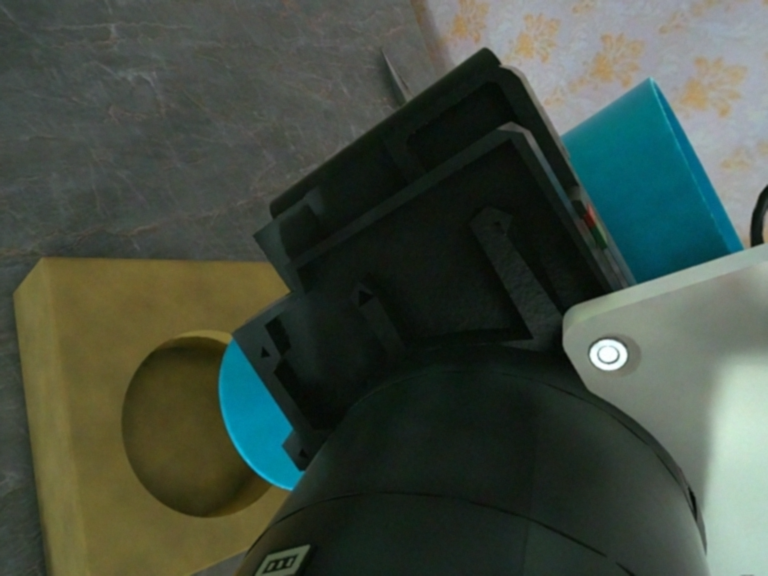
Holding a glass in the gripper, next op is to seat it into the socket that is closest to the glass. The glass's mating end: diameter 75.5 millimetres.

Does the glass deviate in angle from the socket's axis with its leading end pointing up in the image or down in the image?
down

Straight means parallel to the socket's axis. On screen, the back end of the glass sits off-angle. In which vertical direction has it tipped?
Up

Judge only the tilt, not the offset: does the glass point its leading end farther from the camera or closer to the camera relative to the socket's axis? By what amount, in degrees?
closer, 5°

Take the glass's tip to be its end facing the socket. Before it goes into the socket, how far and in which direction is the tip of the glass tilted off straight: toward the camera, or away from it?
5° toward the camera

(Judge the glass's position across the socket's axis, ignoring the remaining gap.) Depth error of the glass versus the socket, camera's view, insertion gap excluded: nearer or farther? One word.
farther

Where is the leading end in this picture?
[296, 396]

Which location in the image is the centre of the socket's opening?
[216, 418]

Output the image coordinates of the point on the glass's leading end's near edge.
[224, 423]

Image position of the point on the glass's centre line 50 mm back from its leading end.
[384, 361]

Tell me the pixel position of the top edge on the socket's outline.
[190, 331]

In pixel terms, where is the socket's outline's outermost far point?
[287, 393]

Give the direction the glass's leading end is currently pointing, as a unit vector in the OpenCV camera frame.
[-0.74, 0.37, 0.56]

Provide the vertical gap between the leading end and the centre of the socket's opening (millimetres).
28.7 mm

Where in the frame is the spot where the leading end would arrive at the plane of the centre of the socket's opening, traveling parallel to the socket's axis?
[259, 409]
